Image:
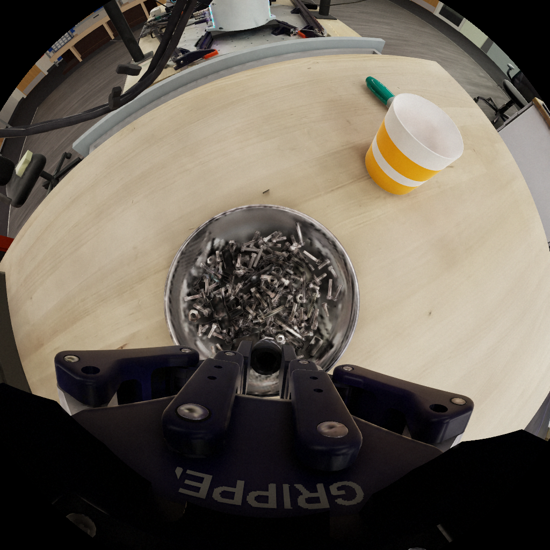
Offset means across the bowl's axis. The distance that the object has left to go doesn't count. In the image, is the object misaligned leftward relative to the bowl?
No
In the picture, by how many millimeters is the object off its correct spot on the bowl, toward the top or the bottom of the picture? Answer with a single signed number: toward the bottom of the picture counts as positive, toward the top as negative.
+34 mm
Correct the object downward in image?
No
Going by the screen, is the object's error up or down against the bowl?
The error is down on the screen.
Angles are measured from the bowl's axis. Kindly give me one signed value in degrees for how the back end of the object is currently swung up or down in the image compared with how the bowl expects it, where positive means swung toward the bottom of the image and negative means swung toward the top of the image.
+4°
